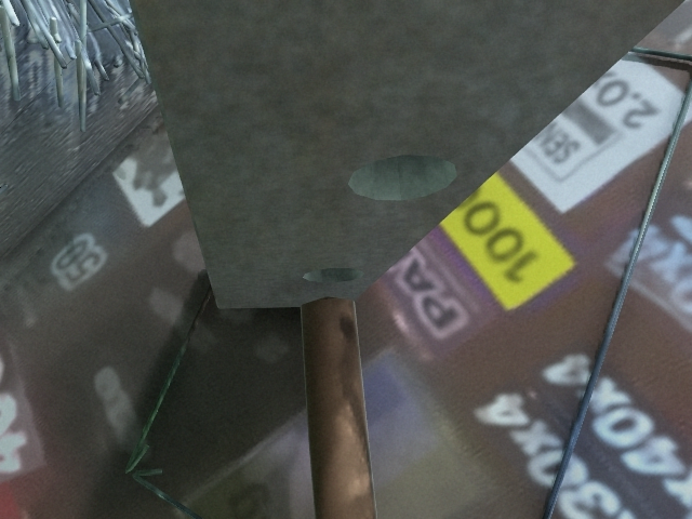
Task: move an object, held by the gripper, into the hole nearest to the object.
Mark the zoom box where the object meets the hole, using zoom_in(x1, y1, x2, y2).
zoom_in(210, 189, 540, 519)
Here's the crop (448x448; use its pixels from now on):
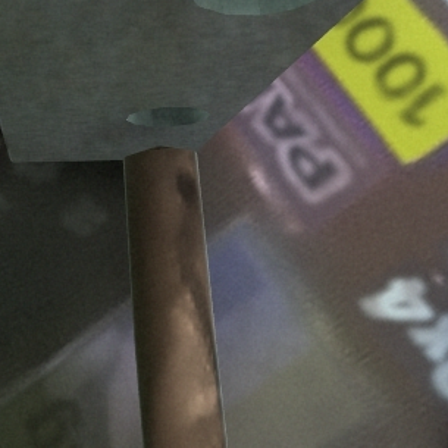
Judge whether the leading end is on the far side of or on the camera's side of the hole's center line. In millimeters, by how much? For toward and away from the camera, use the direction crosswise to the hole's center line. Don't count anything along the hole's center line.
2 mm to the far side
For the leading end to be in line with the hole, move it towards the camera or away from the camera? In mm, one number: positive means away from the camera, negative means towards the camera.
-2
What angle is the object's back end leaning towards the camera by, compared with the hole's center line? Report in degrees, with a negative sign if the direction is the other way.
0
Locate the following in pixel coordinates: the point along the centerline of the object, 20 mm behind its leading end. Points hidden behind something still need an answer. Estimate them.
x=167, y=252
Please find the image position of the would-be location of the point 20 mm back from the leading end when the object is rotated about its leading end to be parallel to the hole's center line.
x=166, y=252
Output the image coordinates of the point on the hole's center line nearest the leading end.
x=169, y=142
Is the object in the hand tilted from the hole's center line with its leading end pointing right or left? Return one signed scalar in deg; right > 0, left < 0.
-1
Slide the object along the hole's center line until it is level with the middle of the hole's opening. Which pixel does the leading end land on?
x=159, y=120
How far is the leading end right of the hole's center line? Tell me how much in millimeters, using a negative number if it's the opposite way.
-2
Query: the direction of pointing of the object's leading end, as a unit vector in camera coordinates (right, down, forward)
[-0.07, -0.96, 0.27]
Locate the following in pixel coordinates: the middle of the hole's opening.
x=168, y=117
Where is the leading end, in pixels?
x=161, y=145
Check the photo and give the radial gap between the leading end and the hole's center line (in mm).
3
